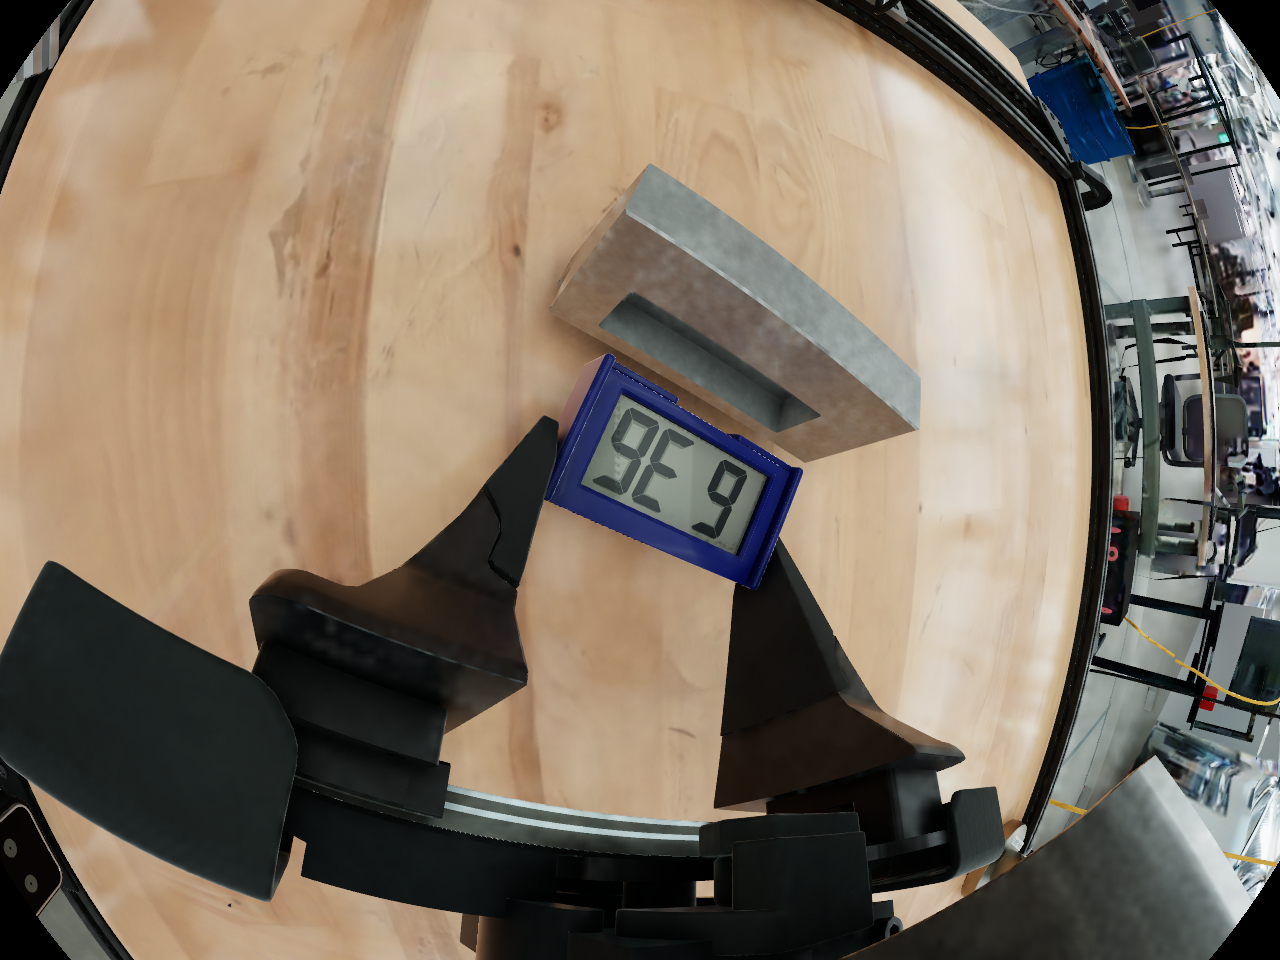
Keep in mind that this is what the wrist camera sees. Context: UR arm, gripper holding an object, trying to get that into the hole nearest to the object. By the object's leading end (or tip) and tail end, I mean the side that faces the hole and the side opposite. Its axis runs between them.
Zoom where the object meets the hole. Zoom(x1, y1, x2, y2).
zoom(480, 160, 880, 560)
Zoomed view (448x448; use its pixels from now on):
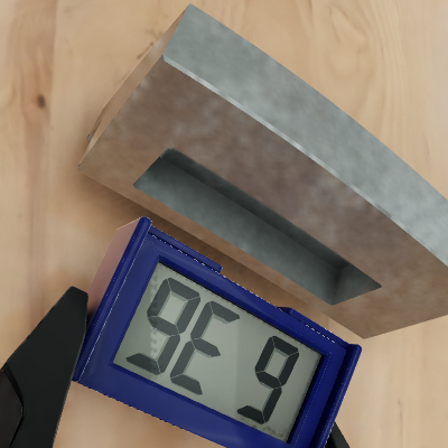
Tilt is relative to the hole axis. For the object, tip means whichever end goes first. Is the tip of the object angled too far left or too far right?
Too far right
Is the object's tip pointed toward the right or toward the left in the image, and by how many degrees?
Toward the right, 7°
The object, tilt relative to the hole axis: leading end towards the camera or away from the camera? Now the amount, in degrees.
towards, 13 deg
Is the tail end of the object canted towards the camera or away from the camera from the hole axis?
away
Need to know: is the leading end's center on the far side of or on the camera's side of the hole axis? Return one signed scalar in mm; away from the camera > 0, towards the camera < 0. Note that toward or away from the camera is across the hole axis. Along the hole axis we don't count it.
-1.8
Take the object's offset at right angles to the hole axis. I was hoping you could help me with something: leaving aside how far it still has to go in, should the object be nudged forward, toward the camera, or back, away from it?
back
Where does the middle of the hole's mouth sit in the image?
x=263, y=235
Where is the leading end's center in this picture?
x=247, y=288
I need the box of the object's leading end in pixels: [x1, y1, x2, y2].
[117, 213, 365, 347]
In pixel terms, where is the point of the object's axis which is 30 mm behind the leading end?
x=194, y=412
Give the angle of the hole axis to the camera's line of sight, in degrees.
56 deg
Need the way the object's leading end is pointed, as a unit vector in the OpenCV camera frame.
[0.40, -0.91, 0.11]
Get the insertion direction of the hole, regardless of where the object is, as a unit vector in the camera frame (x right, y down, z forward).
[0.29, -0.89, 0.34]
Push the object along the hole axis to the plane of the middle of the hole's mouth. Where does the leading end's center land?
x=263, y=231
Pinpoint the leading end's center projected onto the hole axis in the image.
x=247, y=292
